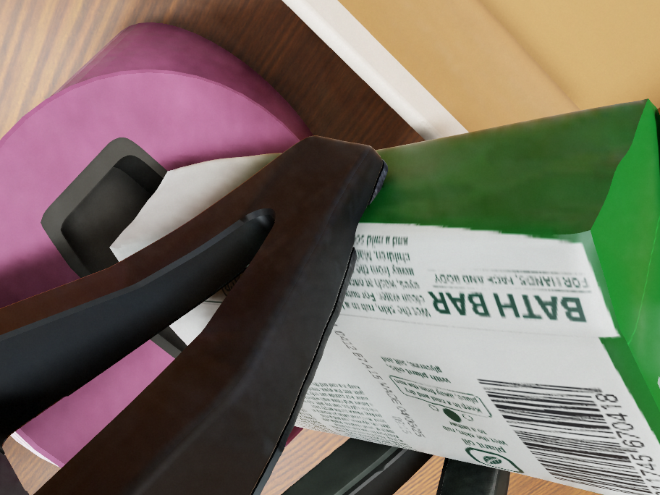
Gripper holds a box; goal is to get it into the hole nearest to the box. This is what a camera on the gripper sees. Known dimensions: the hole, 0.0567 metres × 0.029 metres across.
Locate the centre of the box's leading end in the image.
(222, 302)
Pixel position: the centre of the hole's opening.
(184, 275)
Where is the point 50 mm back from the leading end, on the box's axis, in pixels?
(434, 315)
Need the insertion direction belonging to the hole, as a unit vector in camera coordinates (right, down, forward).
[-0.53, 0.12, 0.84]
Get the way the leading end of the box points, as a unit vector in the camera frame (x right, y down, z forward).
[-0.72, 0.01, 0.70]
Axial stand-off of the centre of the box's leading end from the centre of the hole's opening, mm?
25.0 mm
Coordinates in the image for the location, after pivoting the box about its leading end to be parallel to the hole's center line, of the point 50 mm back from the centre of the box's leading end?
(377, 280)
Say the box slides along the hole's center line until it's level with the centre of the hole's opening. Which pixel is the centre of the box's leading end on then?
(174, 309)
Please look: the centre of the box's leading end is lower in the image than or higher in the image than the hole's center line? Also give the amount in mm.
Lower, 7.2 mm
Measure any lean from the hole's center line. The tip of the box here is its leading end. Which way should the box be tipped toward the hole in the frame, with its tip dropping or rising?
dropping
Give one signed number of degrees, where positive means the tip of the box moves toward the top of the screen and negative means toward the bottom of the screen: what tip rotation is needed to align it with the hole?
-8
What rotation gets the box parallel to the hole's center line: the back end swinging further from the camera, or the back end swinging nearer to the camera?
Nearer
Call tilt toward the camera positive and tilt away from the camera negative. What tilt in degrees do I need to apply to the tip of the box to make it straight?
-13°
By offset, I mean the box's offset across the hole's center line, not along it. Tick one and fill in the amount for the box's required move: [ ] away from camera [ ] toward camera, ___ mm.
Away from camera, 4.0 mm
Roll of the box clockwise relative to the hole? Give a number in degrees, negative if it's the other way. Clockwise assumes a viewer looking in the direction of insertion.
0
